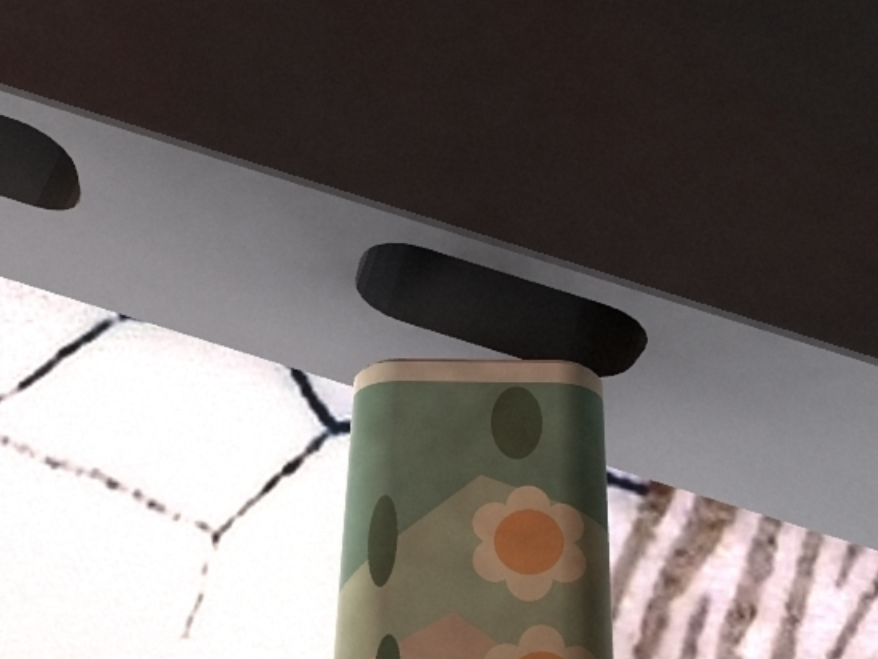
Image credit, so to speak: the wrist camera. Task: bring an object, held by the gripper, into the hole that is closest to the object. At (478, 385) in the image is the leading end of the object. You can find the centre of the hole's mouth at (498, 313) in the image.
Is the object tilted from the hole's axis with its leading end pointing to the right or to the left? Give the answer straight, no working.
Left
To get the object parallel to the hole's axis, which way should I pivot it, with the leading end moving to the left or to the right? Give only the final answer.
Right
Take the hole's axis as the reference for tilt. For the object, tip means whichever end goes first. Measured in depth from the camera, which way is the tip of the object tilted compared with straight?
Away from the camera
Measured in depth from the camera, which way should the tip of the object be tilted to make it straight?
Toward the camera
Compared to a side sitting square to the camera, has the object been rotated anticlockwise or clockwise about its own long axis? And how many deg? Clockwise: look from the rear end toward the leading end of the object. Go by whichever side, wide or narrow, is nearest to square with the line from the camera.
1 deg anticlockwise
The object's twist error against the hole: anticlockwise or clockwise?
The twist error is anticlockwise.
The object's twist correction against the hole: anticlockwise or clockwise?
The twist correction is clockwise.
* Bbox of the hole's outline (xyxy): [356, 243, 648, 376]
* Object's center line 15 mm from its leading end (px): (475, 536)
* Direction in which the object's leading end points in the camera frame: [0.03, -0.82, 0.57]
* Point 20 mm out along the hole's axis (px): (445, 505)
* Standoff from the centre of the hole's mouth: 8 mm
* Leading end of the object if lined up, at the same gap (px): (478, 384)
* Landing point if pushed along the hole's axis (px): (497, 314)
